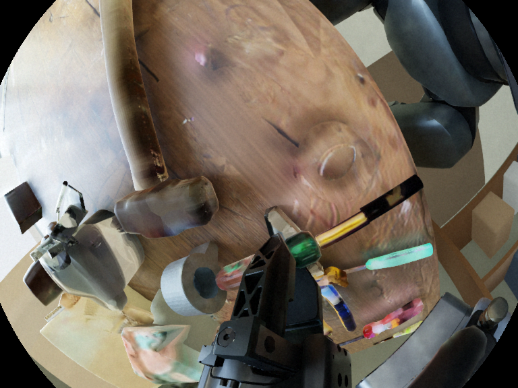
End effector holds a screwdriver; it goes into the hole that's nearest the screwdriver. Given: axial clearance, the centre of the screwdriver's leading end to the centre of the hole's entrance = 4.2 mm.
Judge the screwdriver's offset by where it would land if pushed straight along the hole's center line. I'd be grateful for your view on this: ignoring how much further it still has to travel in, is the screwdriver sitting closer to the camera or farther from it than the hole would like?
farther
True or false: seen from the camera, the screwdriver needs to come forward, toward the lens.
True
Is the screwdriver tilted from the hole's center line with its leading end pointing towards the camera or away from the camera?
towards
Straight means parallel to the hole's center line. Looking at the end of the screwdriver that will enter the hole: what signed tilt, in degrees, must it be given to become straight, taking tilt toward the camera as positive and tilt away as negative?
-2°
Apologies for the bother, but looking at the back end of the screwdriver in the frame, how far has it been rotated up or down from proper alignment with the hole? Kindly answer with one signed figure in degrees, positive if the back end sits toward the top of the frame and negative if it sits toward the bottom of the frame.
+3°
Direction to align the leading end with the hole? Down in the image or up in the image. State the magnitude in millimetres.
up, 3 mm
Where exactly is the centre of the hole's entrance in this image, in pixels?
(206,282)
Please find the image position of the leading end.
(221,281)
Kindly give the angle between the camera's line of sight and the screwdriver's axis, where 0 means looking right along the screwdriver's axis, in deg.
53°
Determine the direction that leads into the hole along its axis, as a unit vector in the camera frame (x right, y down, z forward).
[-0.84, 0.44, 0.32]
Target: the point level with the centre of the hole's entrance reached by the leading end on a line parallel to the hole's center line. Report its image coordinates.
(217,282)
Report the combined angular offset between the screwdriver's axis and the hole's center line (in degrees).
4°
